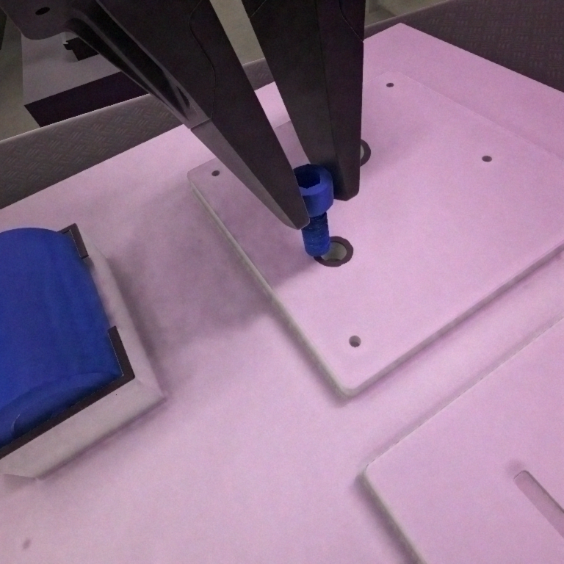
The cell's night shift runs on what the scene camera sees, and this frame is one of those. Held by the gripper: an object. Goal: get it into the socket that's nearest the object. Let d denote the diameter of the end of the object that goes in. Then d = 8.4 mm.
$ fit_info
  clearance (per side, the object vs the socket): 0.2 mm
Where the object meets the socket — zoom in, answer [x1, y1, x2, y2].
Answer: [270, 160, 390, 280]
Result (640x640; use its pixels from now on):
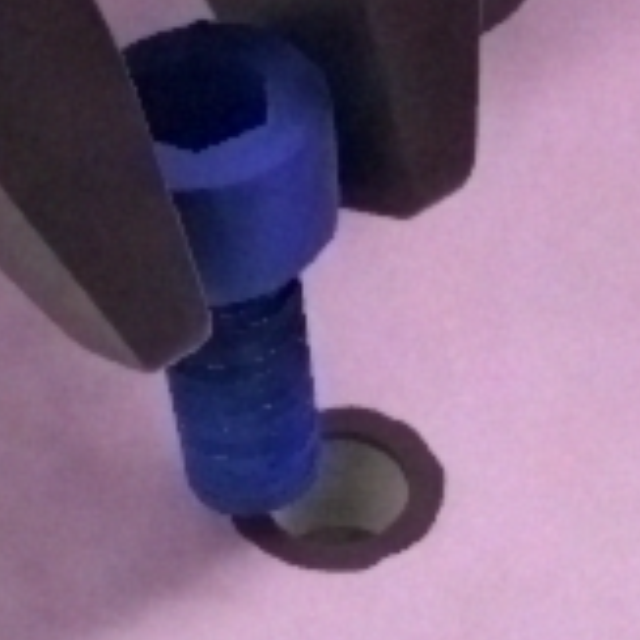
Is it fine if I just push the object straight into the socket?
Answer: Not yet. Swing the object's back end 2.8 degrees closer to the camera, pivoting on its leading end. Shift the object 4.9 mm right and 0.9 mm closer to the camera. Then slide it straight in.
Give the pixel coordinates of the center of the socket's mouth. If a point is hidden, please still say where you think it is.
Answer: [335, 486]
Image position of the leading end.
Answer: [254, 469]
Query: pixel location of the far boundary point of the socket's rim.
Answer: [331, 430]
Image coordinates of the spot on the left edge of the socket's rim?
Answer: [262, 491]
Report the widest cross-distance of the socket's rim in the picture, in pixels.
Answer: 146
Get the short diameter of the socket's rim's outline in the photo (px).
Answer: 114
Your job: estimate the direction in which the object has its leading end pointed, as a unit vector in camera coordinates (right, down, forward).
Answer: [0.16, 0.58, 0.80]
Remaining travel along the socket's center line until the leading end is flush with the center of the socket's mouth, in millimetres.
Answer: 1.0 mm
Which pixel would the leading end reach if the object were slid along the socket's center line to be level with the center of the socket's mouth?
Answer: [255, 480]
